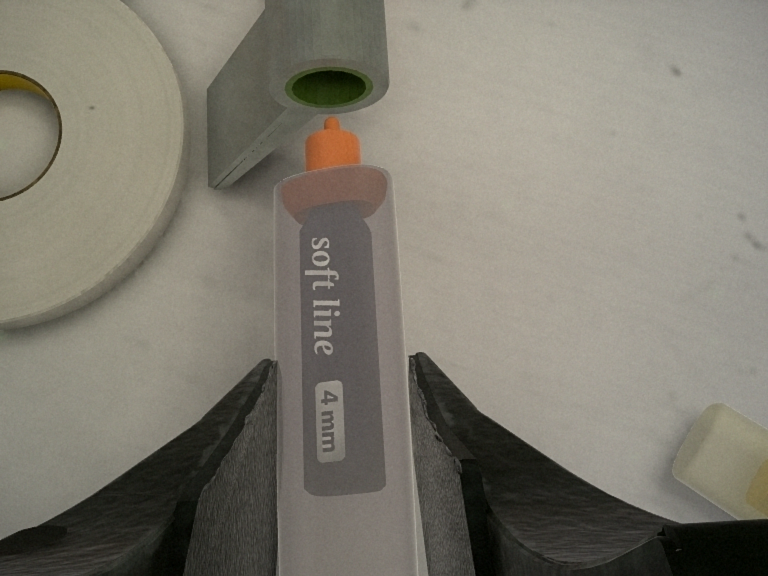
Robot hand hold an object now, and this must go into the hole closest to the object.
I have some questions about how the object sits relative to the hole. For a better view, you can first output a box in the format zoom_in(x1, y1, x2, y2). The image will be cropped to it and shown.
zoom_in(150, 0, 490, 340)
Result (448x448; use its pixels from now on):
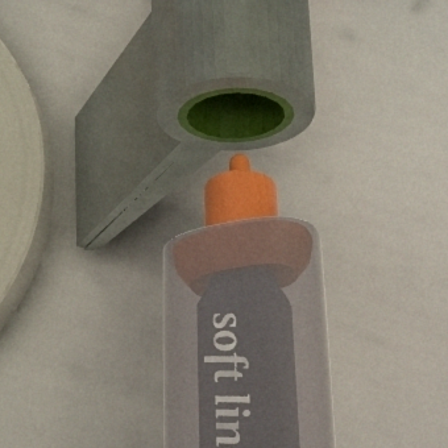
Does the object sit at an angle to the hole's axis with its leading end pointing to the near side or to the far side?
Far side
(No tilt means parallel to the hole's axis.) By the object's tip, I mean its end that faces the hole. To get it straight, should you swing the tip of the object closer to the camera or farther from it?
closer
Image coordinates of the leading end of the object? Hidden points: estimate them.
(239, 155)
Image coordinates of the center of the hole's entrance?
(236, 116)
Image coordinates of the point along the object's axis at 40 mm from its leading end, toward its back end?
(248, 380)
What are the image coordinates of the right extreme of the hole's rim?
(285, 114)
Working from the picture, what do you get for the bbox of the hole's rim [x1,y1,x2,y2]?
[187, 92, 284, 138]
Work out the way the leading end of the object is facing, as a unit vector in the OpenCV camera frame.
[-0.06, -0.92, 0.39]
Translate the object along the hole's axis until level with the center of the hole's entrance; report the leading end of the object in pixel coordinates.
(237, 117)
